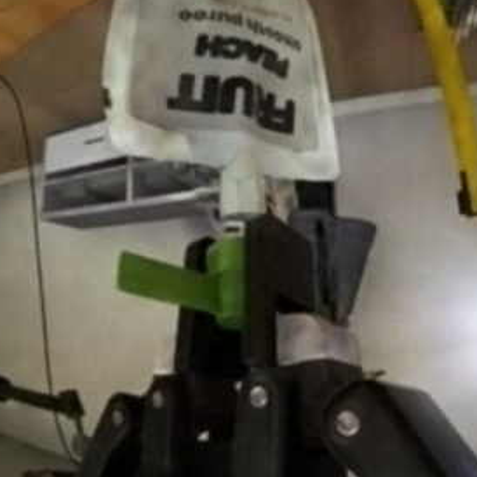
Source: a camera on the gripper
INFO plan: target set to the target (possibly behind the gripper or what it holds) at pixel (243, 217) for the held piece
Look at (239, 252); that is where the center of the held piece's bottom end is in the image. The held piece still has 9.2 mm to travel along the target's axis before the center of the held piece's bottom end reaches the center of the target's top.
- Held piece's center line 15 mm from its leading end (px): (242, 304)
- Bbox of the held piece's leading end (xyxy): [205, 235, 272, 267]
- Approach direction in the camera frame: [-0.06, -0.96, 0.26]
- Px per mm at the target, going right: 3.7
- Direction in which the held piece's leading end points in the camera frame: [-0.06, -0.78, 0.62]
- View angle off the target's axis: 79°
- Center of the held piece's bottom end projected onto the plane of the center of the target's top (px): (237, 219)
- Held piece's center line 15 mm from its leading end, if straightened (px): (243, 308)
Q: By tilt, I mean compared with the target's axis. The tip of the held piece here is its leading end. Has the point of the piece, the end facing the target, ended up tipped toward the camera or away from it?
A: Away from it
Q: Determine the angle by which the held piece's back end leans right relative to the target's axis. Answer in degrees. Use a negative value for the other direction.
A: 0
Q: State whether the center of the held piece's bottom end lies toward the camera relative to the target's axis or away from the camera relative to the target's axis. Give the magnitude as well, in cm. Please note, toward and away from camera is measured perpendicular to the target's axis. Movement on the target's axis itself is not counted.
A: Unclear from this view: somewhere between 0.00 cm and 1.10 cm away. I'd look again from closer, or from another side.
